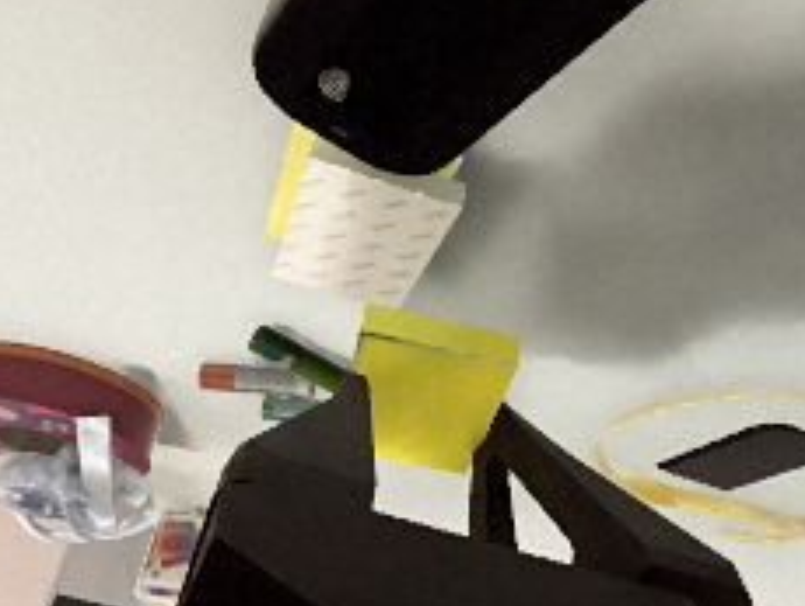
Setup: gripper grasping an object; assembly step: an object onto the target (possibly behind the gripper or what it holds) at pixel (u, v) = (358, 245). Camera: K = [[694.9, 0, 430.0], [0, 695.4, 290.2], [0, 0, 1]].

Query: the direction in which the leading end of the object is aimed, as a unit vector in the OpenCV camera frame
[0.10, -0.69, 0.71]

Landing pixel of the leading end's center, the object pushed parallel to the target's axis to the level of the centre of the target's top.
(433, 294)

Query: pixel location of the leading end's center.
(422, 382)

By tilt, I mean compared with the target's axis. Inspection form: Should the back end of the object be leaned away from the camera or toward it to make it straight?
The back end should be leaned 11° away from the camera.

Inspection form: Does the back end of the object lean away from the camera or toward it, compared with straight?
The back end leans 11° toward the camera.

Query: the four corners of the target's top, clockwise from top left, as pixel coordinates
(308, 156), (461, 206), (396, 312), (272, 277)

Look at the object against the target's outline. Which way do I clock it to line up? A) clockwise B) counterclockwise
A

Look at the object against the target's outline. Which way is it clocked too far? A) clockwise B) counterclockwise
B

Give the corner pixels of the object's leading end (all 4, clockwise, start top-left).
(365, 302), (520, 335), (468, 448), (340, 422)

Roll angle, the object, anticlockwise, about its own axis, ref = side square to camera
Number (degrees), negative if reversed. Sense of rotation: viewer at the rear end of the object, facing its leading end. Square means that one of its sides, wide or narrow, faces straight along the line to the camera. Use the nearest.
-7

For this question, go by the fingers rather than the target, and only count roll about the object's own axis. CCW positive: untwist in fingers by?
-9°

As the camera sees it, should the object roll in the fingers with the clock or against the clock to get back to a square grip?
with the clock

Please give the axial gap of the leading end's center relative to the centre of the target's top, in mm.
27 mm

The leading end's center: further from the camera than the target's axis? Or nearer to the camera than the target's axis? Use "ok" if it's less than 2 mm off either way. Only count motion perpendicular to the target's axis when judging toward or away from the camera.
Further

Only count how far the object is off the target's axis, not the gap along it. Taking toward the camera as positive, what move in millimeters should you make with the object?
16 mm

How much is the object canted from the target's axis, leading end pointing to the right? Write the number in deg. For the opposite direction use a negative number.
1

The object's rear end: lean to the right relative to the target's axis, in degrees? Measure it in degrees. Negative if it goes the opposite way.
-1

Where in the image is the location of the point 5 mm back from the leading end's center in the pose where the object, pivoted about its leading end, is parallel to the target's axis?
(420, 401)
